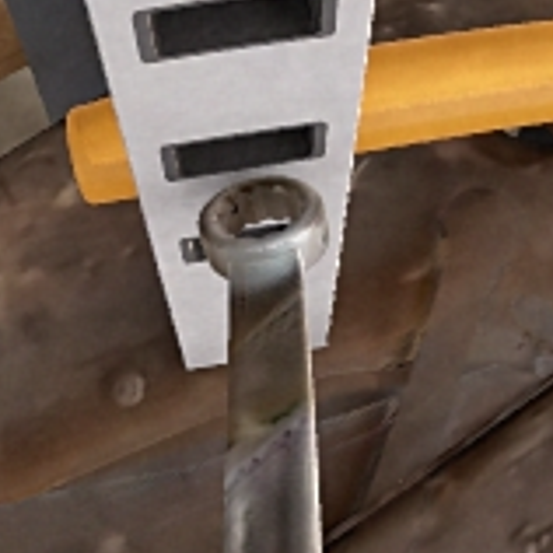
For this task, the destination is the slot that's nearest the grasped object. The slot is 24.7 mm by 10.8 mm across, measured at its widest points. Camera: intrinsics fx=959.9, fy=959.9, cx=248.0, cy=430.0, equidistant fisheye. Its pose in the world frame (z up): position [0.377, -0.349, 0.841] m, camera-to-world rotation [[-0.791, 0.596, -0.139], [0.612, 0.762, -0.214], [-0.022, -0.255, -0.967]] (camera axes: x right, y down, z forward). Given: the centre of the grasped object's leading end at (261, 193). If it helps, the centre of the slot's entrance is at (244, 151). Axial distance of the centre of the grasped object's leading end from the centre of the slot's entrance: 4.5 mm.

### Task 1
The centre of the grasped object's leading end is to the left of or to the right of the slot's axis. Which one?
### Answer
right
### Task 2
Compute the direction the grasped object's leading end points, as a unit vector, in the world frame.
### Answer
[-0.55, -0.70, -0.45]
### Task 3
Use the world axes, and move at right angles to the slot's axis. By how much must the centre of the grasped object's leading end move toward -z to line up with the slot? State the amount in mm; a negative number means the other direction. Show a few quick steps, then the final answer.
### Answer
Move to the right ≈ -1.5 mm, along [-0.88, 0.47, 0.08]
Move further from the camera ≈ -8.1 mm, along [-0.07, 0.04, -1.00]
z: -1.5 × 0.08 + -8.1 × -1.0 = 8.0 mm
Answer: -8.0
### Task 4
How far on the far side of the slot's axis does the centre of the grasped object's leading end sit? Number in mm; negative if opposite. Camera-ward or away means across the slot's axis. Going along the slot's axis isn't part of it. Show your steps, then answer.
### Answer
Leading end at (261, 193), slot at (244, 151)
Gap along the axis ≈ 4.5 mm
Pushed straight in, it lands at (257, 172)
Its miss has a component of 22.8 px further from the camera
Scale that way ≈ 2.8 px/mm
Offset = 22.8 / 2.8 = 8.1 mm
Answer: 8.1
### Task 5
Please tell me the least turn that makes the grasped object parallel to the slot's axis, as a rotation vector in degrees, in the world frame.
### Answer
[-24, 13, 9]
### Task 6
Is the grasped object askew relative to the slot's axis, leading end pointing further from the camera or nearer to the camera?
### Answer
further
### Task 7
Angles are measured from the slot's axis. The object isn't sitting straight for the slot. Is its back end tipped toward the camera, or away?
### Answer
Toward
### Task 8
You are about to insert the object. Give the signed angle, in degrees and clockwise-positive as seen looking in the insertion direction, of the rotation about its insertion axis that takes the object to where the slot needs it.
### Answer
+9°
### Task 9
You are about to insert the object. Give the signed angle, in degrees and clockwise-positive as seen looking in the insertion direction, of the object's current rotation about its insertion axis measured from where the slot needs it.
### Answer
-9°
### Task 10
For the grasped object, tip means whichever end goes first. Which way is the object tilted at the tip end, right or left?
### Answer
Right
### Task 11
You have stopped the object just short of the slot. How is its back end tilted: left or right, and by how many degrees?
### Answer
Left, 7°
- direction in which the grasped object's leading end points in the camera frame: [0.02, -0.75, 0.66]
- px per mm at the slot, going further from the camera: 2.9
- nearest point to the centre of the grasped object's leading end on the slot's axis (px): (249, 173)
